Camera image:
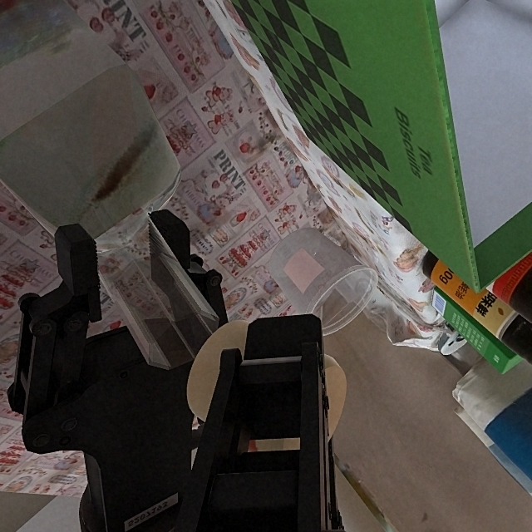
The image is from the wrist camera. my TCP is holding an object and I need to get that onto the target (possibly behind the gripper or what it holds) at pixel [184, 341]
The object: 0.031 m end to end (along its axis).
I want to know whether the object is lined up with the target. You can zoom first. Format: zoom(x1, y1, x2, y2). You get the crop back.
zoom(90, 190, 320, 420)
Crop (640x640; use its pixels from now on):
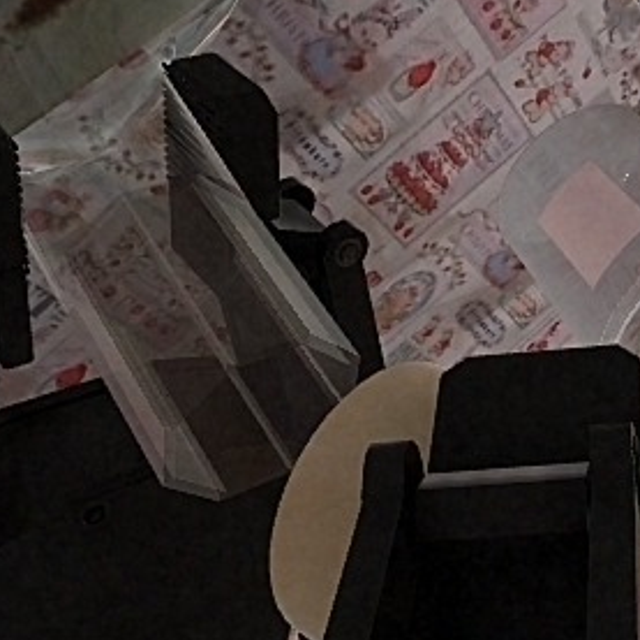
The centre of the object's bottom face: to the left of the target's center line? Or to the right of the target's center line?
Right
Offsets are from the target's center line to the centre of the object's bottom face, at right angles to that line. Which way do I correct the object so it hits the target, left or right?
left
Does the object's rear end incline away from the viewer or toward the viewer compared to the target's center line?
Toward
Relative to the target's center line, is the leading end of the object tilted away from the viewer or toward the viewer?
Away
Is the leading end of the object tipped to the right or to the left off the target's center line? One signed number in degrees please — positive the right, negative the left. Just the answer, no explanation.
-21
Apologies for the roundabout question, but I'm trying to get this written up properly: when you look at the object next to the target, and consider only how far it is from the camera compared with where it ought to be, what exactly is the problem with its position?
It's too far from the camera
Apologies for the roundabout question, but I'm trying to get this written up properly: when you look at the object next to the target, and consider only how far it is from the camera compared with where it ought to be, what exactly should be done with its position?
Move it closer to the camera
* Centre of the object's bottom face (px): (379, 500)
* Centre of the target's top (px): (264, 420)
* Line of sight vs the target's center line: 56°
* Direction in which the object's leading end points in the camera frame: [-0.77, -0.27, 0.58]
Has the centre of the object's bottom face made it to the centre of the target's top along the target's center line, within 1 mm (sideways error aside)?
No
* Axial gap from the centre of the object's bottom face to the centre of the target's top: 15.3 mm
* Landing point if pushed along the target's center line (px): (309, 397)
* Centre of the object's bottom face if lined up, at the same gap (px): (332, 526)
